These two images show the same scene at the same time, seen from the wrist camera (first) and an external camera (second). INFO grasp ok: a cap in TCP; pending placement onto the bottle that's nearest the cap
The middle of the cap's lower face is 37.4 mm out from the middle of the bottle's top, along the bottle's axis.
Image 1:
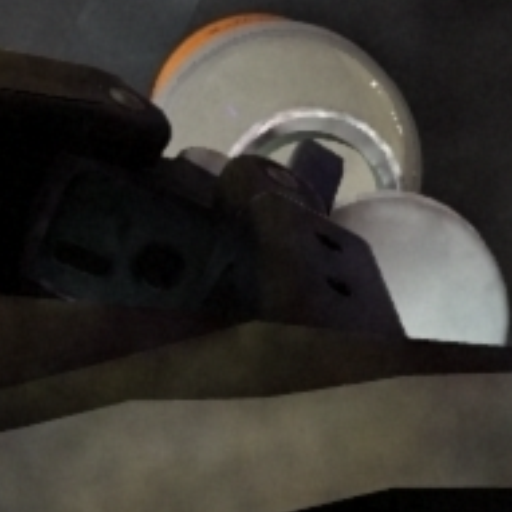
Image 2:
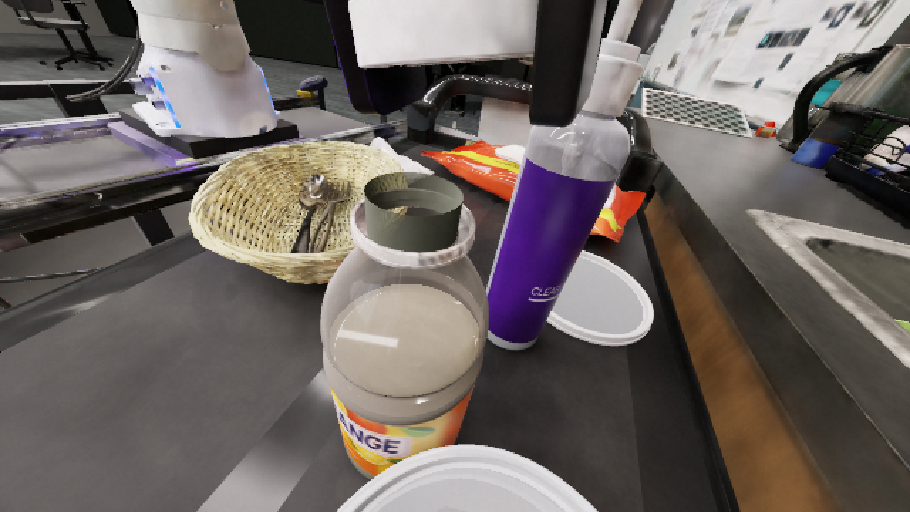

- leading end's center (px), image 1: [384, 309]
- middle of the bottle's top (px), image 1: [313, 208]
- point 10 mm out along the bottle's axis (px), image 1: [321, 220]
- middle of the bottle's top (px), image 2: [416, 215]
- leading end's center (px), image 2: [455, 62]
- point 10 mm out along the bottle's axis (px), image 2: [418, 182]
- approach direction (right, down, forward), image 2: [-0.13, 0.78, 0.61]
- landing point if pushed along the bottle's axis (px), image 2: [436, 231]
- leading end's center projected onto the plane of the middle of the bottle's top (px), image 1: [344, 248]

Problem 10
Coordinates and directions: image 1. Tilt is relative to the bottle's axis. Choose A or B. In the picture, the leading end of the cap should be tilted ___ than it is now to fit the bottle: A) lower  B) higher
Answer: B

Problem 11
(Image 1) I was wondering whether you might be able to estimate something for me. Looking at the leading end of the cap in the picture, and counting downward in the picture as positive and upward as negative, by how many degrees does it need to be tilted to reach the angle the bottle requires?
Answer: -5°

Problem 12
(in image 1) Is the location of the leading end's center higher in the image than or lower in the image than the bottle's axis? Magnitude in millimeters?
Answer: lower, 8 mm

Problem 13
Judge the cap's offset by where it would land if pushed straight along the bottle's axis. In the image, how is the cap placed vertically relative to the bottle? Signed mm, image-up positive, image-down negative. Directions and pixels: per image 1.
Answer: -8 mm

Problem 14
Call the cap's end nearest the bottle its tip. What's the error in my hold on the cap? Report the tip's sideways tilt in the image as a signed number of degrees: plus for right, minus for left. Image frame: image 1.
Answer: 11°

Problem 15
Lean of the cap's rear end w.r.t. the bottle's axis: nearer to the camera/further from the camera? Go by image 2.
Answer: further

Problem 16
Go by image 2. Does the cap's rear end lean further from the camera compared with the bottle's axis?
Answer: yes

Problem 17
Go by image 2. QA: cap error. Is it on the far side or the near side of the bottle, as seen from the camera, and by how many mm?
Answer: Near side, 7 mm

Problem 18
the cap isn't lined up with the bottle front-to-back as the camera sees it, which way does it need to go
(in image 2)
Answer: back, away from the camera
